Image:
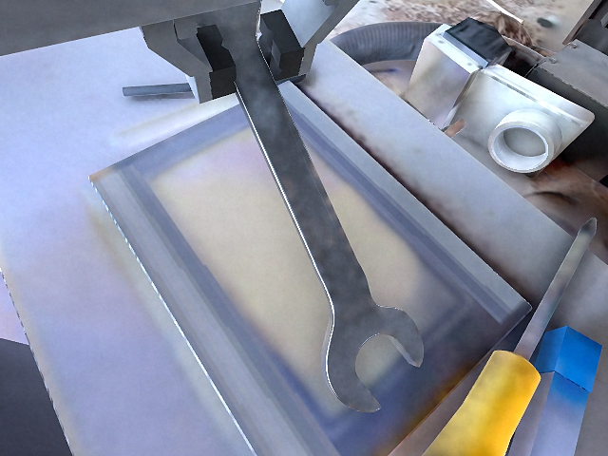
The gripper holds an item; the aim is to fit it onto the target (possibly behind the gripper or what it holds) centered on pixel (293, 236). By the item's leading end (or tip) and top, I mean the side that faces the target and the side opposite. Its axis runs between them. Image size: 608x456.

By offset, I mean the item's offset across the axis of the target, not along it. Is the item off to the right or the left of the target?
It's off to the left.
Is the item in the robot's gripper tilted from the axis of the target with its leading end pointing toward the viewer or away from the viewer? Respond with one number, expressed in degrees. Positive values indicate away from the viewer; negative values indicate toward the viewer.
18
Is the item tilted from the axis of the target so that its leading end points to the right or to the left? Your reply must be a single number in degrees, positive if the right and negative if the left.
-10
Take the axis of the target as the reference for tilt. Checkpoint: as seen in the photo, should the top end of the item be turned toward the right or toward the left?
left
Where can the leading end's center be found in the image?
(289, 175)
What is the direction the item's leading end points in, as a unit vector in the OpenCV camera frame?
[-0.21, 0.17, 0.96]
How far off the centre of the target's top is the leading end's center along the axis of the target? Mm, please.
51.2 mm
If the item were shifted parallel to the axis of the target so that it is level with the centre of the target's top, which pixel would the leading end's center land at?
(289, 235)
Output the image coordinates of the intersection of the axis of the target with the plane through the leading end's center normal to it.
(294, 177)
